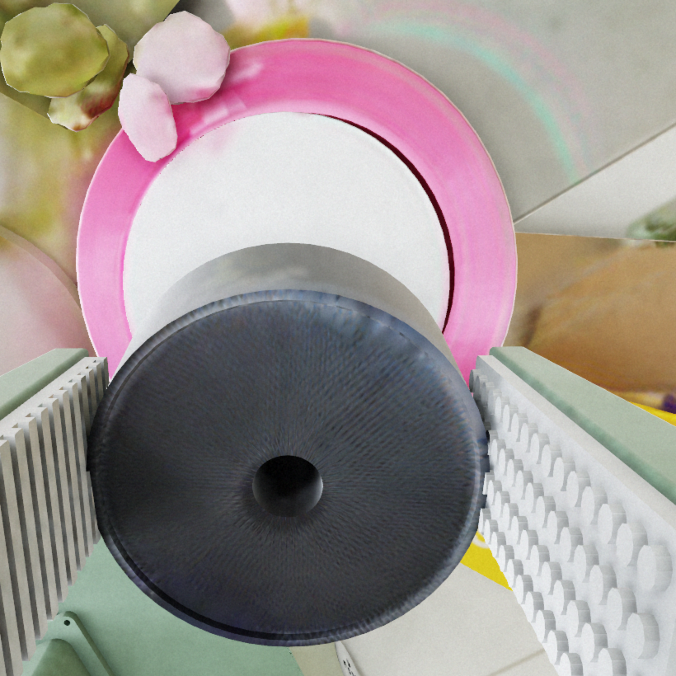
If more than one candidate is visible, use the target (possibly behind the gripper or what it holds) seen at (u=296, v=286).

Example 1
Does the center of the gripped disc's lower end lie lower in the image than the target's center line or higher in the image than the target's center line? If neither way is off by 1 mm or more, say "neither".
lower
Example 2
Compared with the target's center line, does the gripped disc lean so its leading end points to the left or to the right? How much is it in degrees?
0°
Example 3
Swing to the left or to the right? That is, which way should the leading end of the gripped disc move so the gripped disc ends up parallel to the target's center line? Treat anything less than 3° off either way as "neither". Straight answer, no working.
neither
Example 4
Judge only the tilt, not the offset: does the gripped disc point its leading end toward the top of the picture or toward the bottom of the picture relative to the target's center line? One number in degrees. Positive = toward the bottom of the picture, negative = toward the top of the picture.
-10
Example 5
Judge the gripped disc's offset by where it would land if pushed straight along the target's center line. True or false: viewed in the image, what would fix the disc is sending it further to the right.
True
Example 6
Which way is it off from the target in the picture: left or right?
Left
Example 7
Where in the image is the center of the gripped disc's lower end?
[288, 417]
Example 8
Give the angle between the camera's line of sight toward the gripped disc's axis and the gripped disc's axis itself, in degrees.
24°
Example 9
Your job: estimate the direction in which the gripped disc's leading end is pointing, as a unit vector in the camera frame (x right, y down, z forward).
[0.01, -0.52, 0.86]
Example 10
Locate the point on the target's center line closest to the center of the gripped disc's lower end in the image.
[298, 308]
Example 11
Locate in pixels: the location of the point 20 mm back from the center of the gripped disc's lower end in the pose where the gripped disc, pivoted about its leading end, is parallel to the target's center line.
[287, 455]
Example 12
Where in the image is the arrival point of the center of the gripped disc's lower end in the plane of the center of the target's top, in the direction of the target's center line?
[288, 374]
